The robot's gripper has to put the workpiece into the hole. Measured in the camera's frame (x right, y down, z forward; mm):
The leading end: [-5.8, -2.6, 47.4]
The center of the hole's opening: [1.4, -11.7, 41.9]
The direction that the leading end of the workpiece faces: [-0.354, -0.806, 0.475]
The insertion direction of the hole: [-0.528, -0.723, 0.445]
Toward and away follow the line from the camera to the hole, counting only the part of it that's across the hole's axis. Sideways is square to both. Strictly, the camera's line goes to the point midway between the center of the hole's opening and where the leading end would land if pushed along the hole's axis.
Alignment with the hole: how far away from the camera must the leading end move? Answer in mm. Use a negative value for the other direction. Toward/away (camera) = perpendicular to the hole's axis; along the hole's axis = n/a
-6
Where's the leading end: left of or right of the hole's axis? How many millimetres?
left, 12 mm
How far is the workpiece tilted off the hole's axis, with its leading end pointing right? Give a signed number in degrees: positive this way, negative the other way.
11
